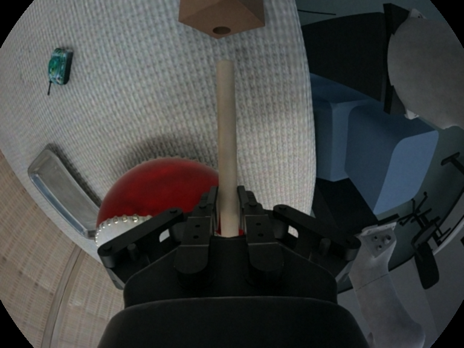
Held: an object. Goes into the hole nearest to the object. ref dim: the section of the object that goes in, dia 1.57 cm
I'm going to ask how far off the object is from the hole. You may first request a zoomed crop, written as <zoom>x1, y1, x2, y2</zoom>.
<zoom>160, 0, 290, 130</zoom>
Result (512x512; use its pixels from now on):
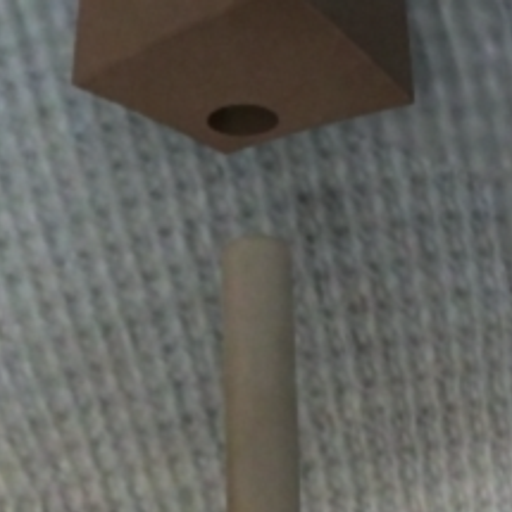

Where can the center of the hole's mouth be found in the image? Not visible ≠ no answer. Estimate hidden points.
(242, 120)

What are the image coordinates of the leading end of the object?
(256, 246)

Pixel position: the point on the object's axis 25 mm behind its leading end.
(259, 345)

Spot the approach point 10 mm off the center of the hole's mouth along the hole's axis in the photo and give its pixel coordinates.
(243, 155)

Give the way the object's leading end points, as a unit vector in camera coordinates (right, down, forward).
[-0.03, -0.99, -0.12]

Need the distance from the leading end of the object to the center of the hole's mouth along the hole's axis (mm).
35 mm

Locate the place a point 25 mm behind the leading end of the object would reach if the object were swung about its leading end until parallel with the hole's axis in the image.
(258, 349)

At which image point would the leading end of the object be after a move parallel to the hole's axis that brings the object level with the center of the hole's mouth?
(254, 118)

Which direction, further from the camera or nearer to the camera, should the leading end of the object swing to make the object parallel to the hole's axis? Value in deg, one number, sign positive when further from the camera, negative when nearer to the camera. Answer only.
-9

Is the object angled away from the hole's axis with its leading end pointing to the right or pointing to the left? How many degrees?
0 degrees

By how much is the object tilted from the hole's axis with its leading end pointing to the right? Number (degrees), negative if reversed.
0
